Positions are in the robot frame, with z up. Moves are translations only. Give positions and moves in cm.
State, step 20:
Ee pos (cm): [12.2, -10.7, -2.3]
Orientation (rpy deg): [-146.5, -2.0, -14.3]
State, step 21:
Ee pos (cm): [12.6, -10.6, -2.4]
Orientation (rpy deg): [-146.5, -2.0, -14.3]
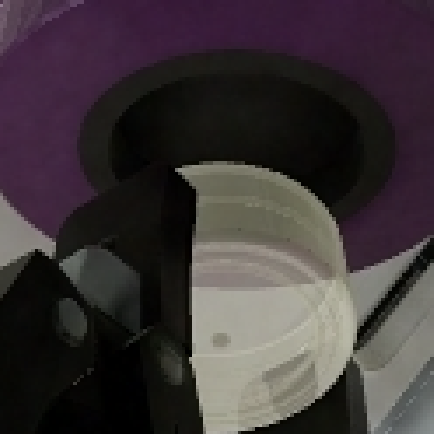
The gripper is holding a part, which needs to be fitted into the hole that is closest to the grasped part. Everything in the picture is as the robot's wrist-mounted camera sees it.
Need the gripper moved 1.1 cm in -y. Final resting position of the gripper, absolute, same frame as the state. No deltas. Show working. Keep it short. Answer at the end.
Now at [12.6, -10.6, -2.4]
Move by [0.0, -1.1, 0.0]
x: 12.6 + 0.0 = 12.6
y: -10.6 - 1.1 = -11.7
z: -2.4 + 0.0 = -2.4
Answer: [12.6, -11.7, -2.4]
